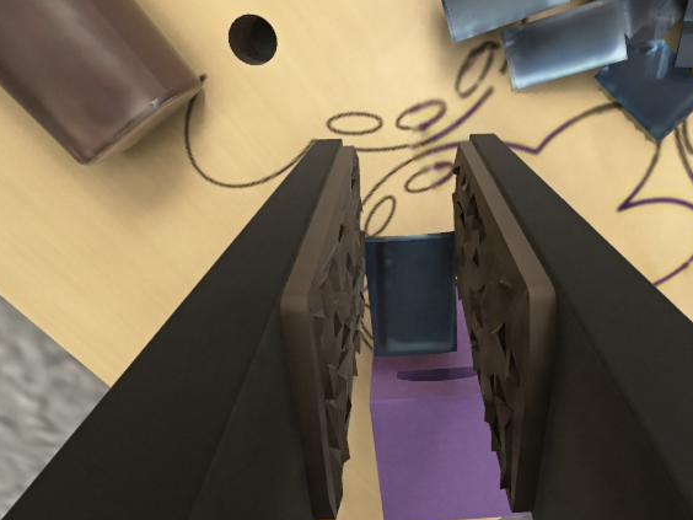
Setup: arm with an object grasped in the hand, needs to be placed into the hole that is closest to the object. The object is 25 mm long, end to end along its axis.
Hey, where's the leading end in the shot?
[416, 353]

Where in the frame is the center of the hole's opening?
[441, 374]

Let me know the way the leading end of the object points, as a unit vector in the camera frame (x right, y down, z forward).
[0.06, 0.92, 0.40]

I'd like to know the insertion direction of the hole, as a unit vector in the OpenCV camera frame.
[0.06, 0.92, 0.39]

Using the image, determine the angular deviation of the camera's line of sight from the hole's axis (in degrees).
49

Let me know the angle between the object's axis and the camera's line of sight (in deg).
51

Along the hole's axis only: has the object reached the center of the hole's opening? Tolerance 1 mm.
No

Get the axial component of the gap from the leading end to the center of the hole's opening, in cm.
0.9

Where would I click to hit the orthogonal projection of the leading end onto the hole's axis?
[439, 339]

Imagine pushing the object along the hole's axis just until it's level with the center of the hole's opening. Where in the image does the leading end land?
[418, 388]

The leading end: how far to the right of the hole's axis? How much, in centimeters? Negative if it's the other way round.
-0.5

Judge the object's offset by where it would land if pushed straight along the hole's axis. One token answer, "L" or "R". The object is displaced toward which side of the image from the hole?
L

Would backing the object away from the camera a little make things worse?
No

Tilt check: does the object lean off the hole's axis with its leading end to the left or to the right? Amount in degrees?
0°
